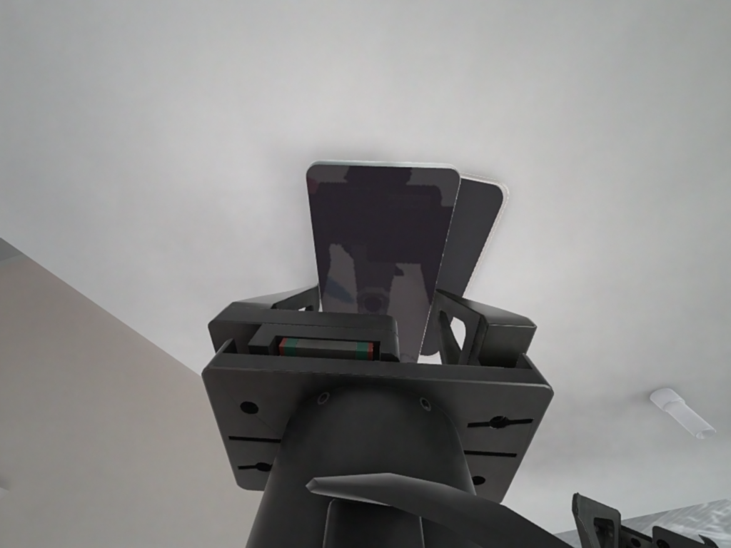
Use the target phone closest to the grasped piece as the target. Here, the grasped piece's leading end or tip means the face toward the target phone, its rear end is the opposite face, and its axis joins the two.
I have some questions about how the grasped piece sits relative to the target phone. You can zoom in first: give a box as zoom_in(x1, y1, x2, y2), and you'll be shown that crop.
zoom_in(220, 70, 570, 420)
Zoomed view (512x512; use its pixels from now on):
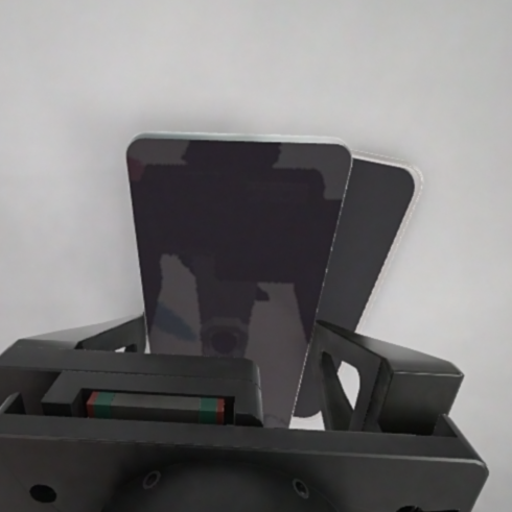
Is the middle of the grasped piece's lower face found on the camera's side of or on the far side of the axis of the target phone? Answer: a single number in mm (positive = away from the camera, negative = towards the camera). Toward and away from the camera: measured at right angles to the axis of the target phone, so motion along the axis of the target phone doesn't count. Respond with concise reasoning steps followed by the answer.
Leading end at (228, 322), target phone at (294, 306)
Gap along the axis ≈ 17.7 mm
Pushed straight on, it lands at (228, 304)
Its miss has a component of 11.7 px towards the camera
Scale that way ≈ 1.72 px/mm
Offset = 11.7 / 1.72 = 6.8 mm
Answer: -6.8
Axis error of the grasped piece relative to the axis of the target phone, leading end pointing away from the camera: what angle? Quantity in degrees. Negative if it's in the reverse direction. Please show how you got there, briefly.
If it were straight, the grasped piece would be seen about 31° from end-on
It's seen about 41° from end-on
Its rear end leans 41 - 31 = 10° away from the camera, so its leading end points towards the camera
Answer: -10
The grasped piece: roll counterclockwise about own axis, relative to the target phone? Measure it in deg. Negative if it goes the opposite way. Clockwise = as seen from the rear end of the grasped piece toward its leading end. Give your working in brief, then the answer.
Across its leading end, its midline runs from (149, 318) to (308, 325)
Matched to the target phone, that would run from (149, 308) to (305, 334)
So it's rolled about 9° counterclockwise
Answer: 9
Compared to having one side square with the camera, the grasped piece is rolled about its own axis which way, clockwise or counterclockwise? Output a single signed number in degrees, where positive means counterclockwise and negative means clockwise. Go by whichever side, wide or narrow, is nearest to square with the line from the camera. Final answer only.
-1
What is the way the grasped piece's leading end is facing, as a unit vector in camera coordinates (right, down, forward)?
[0.05, -0.60, 0.80]
